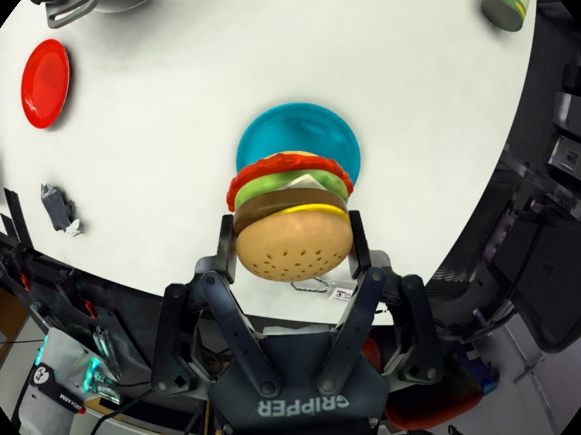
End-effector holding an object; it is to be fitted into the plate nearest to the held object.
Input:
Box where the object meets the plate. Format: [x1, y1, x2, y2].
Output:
[180, 50, 460, 330]
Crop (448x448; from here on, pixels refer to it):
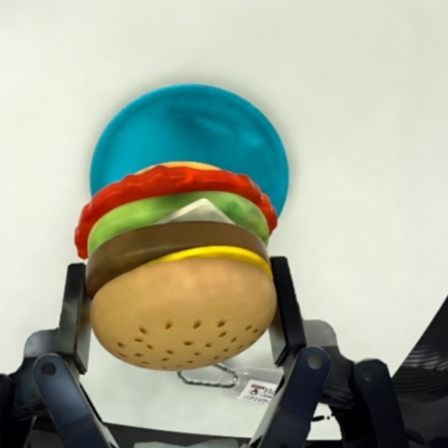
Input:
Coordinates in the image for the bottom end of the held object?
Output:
(173,210)
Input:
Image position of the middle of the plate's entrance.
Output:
(189,185)
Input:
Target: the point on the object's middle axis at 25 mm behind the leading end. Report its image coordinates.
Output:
(180,261)
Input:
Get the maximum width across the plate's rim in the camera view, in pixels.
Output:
189
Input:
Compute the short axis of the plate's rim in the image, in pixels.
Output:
176
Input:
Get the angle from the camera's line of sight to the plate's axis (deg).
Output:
19
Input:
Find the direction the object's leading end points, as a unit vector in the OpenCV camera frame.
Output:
[-0.12, -0.87, 0.48]
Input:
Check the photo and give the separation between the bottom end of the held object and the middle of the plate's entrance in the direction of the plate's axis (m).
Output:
0.0297
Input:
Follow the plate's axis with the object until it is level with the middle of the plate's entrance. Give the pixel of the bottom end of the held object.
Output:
(170,188)
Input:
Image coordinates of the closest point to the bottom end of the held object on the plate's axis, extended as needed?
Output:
(195,207)
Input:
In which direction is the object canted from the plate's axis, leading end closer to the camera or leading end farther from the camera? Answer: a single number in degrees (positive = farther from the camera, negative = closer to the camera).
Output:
-31
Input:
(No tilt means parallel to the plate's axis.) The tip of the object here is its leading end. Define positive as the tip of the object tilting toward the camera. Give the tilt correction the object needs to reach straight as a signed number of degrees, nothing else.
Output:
-31
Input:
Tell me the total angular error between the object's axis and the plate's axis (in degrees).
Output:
31
